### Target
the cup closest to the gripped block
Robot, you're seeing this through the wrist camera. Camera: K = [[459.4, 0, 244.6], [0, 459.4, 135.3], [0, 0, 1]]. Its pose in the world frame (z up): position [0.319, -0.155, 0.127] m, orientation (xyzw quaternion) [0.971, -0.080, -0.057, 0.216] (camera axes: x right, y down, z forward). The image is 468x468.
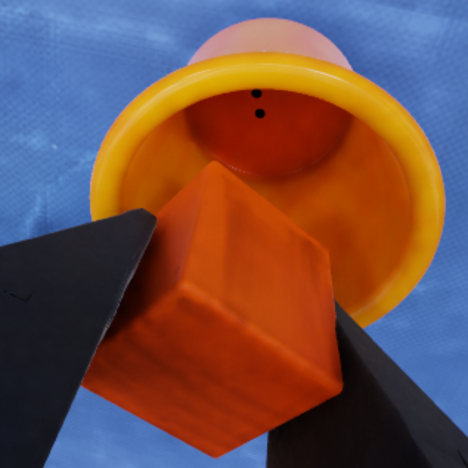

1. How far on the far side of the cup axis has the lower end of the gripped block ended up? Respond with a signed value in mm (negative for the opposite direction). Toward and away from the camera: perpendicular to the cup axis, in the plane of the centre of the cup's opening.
3.3

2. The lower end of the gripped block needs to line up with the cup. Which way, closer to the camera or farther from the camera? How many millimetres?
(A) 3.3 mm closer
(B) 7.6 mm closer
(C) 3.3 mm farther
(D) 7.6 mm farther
A
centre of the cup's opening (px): (265, 229)
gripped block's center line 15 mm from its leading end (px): (212, 318)

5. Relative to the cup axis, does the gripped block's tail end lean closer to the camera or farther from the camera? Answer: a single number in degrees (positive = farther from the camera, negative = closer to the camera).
4
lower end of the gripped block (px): (224, 244)

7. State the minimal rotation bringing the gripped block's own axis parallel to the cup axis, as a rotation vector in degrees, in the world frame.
[-4, 1, 0]
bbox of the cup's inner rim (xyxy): [118, 90, 418, 335]

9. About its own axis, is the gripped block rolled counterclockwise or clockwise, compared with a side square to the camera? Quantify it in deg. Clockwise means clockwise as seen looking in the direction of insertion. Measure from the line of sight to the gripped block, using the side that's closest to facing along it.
34° clockwise

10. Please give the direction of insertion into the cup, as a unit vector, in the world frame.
[0.00, 0.00, -1.00]
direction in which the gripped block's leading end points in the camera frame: [0.07, -0.49, 0.87]

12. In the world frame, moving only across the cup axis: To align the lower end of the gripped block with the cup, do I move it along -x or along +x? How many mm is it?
7.1 mm +x
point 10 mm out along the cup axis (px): (262, 270)
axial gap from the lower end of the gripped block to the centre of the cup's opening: 1.2 mm

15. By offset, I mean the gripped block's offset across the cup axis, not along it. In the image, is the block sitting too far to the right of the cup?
No
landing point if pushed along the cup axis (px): (225, 240)
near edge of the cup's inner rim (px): (285, 89)
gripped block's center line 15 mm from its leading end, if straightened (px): (212, 313)
